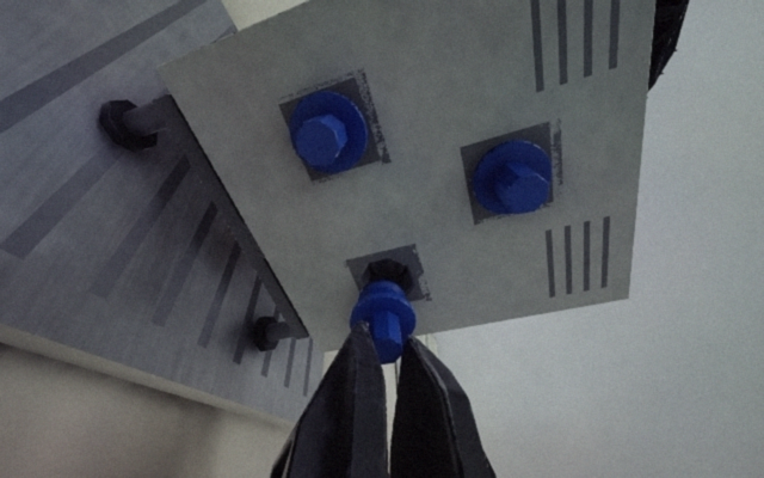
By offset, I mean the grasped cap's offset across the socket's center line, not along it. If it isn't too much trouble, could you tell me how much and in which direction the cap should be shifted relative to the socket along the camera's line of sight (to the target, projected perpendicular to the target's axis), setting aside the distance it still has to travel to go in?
5.7 mm toward the camera

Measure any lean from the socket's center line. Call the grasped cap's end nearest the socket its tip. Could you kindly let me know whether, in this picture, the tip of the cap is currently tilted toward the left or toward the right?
The tip is tilted toward the left.

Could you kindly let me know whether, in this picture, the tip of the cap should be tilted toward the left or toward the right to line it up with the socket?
The tip should be tilted toward the right.

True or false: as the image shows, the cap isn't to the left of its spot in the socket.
False

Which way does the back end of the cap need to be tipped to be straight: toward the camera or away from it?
The back end needs to be tipped away from the camera.

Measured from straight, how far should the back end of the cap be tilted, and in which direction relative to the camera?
3.6°, away from the camera

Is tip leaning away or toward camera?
away
